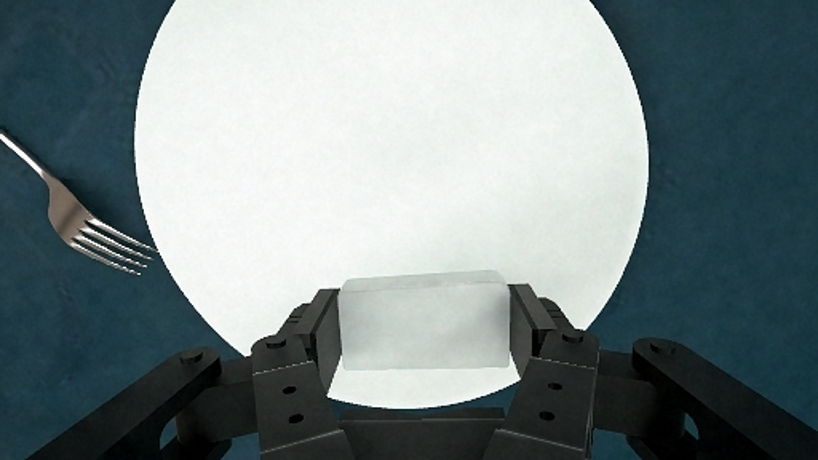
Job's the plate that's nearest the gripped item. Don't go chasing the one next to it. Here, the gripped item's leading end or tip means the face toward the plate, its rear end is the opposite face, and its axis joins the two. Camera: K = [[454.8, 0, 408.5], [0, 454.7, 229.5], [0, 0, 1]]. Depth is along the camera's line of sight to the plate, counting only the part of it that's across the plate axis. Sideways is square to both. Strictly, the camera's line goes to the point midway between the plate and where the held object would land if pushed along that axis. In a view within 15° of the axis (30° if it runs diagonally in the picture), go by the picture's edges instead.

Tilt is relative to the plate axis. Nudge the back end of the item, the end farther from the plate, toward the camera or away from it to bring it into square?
Away from it
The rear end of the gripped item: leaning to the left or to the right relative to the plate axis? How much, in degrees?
4 degrees right
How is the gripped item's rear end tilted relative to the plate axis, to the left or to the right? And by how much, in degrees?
4 degrees right
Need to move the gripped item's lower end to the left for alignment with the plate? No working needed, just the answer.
Yes
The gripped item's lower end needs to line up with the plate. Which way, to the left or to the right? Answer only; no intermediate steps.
Left
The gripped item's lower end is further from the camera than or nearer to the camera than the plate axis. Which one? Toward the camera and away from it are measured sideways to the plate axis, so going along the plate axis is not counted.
Further
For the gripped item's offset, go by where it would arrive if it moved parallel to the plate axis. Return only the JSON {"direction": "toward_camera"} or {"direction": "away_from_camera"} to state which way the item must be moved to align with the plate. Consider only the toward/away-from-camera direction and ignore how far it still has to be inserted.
{"direction": "toward_camera"}
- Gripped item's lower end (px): (424, 312)
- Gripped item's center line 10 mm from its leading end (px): (424, 325)
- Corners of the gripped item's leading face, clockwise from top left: (341, 272), (504, 268), (503, 350), (348, 353)
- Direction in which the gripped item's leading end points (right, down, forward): [0.03, -0.25, 0.97]
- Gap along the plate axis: 32.8 mm
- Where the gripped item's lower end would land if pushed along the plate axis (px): (433, 272)
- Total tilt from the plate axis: 9 degrees
